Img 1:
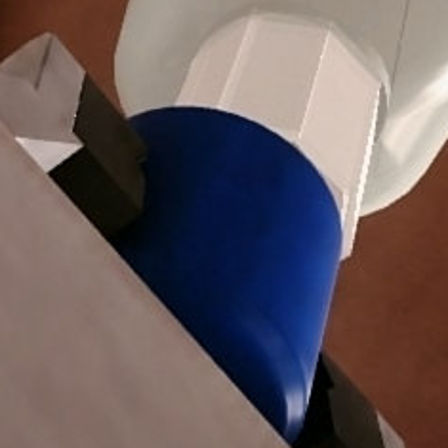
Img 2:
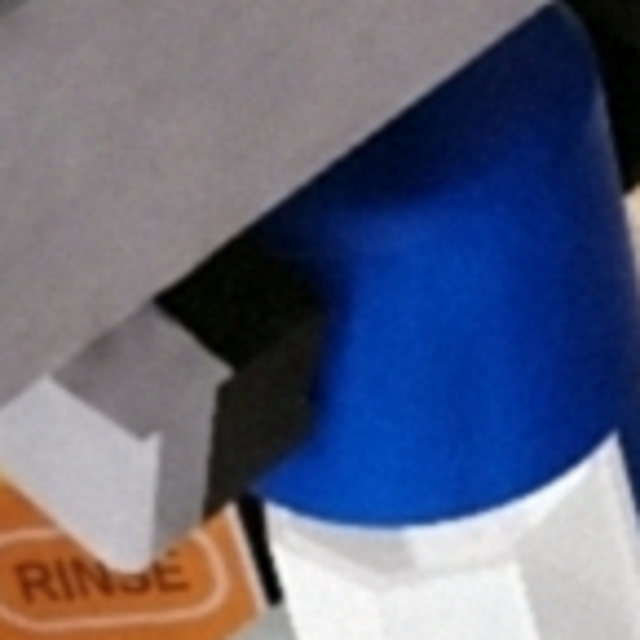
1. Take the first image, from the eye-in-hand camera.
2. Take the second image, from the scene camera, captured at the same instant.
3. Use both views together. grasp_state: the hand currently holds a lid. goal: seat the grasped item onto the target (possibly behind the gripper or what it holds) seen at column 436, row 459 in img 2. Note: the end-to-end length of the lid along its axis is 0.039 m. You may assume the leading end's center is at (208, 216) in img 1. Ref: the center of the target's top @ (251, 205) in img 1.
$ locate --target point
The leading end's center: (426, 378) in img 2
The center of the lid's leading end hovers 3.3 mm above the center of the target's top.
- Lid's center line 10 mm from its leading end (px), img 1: (184, 279)
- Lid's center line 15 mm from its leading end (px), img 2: (386, 199)
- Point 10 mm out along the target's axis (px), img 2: (403, 343)
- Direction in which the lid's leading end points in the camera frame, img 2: [0.15, 0.75, 0.64]
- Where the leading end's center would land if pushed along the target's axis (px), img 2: (437, 416)
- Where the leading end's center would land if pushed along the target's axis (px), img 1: (215, 196)
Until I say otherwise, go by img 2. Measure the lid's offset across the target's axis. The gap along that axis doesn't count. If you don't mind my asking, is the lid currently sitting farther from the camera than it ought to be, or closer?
farther
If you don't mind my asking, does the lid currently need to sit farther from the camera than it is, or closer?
closer
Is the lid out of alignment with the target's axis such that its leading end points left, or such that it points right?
Left
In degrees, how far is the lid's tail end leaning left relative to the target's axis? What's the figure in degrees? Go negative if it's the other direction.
-2
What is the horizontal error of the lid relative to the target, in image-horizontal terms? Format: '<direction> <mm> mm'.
right 0.8 mm
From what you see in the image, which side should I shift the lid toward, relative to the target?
The left
